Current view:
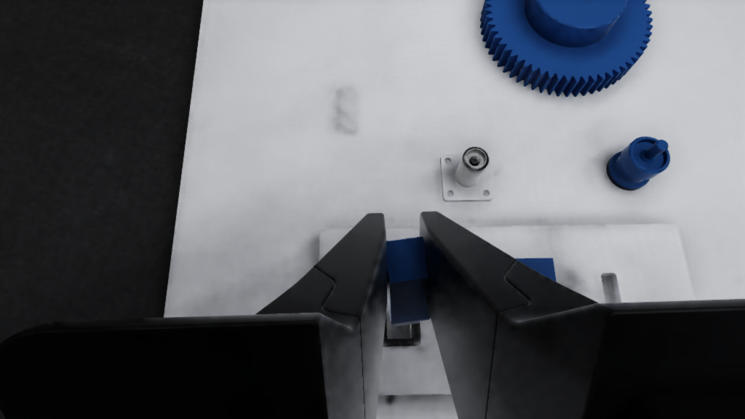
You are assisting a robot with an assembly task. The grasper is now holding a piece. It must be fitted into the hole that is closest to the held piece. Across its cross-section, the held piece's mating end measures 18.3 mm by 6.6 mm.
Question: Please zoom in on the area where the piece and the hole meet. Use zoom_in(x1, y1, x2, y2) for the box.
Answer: zoom_in(310, 230, 450, 370)
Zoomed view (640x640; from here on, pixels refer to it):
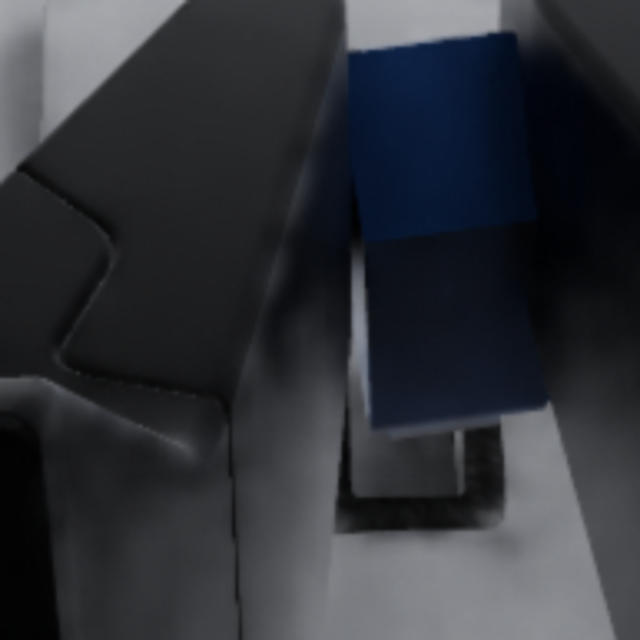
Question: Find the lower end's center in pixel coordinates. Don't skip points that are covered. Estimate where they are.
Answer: [418, 279]
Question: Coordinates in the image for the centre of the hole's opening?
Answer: [404, 347]
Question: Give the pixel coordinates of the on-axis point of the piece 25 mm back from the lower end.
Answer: [439, 144]
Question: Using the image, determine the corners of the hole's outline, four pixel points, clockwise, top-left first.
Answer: [343, 204], [455, 202], [467, 496], [350, 498]
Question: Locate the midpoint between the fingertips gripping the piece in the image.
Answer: [409, 14]
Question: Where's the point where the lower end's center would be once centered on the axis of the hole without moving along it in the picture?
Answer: [417, 315]
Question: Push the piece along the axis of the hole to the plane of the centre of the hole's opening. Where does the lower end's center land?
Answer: [405, 315]
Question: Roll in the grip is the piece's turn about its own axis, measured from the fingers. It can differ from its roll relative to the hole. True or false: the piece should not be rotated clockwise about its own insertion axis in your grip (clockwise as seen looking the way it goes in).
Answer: False
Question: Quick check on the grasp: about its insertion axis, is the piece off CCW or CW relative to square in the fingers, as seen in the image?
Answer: CCW
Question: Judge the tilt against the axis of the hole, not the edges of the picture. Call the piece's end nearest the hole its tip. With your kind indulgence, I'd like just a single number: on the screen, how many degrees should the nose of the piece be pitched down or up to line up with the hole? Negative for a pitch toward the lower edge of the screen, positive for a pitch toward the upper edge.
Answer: +7°
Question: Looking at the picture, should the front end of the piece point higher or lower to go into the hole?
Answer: higher
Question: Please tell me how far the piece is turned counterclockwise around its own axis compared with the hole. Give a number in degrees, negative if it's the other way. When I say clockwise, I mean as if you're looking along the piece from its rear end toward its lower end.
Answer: +7
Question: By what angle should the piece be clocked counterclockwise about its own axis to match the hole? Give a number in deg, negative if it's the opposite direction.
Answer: -7
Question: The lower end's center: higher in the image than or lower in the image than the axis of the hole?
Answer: Higher
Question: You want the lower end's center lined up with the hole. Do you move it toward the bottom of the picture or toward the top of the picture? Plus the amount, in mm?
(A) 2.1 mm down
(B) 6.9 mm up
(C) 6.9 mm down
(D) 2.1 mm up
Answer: A
